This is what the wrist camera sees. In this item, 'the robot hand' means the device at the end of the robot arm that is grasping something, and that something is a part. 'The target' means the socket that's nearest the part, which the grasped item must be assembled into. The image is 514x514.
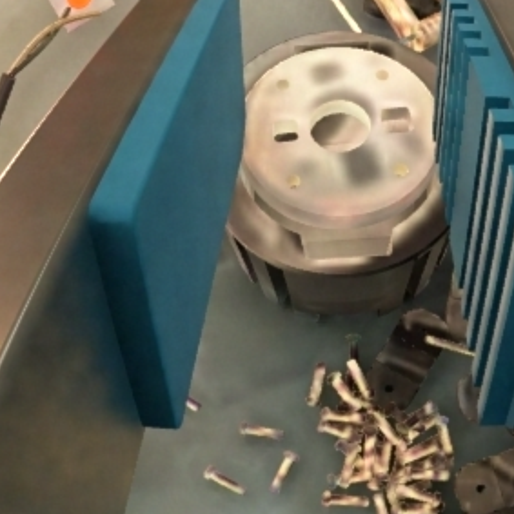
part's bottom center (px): (339, 137)
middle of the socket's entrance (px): (339, 142)
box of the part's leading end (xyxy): [238, 58, 439, 229]
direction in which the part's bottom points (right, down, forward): [0.03, 0.47, 0.88]
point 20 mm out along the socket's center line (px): (338, 85)
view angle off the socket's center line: 27 degrees
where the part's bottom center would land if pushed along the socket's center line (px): (340, 232)
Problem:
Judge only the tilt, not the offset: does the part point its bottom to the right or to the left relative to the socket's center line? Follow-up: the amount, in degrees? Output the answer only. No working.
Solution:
left, 1 degree
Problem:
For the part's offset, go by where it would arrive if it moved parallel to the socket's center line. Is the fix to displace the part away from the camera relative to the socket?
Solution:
Yes
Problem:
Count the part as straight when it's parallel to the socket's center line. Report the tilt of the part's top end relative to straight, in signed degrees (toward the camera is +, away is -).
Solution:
-5°
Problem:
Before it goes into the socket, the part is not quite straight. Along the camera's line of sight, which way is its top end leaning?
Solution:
Away from the camera
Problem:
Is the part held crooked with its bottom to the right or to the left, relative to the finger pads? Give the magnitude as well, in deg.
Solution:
0 degrees
